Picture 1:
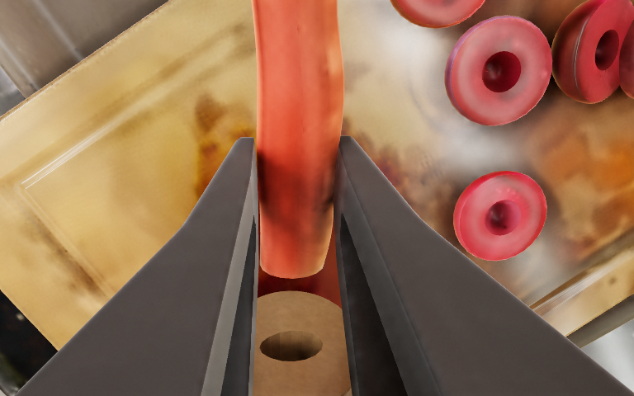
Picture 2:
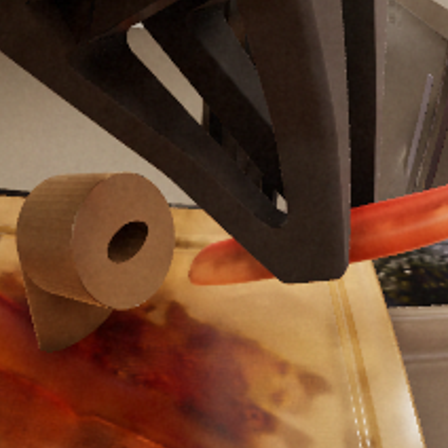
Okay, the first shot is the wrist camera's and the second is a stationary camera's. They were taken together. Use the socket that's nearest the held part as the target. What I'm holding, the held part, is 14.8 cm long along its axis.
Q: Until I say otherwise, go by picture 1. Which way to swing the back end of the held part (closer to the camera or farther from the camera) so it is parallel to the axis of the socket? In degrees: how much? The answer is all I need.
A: Farther, 13°
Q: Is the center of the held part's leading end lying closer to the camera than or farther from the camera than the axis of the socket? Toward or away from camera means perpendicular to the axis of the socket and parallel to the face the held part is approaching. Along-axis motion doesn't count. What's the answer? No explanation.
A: Farther
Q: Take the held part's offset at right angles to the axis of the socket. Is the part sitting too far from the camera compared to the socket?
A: Yes
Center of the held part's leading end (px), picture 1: (294, 266)
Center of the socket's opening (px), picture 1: (291, 345)
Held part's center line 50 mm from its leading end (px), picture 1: (299, 123)
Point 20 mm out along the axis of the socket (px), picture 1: (293, 298)
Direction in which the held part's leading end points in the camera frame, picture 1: [-0.05, 0.60, 0.79]
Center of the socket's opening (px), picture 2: (128, 241)
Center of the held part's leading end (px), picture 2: (203, 265)
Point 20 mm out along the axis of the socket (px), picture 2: (181, 246)
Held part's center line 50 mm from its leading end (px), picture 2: (382, 228)
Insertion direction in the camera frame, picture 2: [-0.76, 0.08, 0.65]
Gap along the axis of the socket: 0.026 m
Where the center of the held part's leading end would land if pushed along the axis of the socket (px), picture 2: (133, 257)
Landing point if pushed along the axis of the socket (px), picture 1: (292, 330)
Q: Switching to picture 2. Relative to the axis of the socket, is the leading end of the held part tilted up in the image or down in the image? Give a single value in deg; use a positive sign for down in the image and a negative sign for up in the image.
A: +12
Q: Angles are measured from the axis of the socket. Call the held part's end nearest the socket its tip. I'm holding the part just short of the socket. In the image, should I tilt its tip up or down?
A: Up
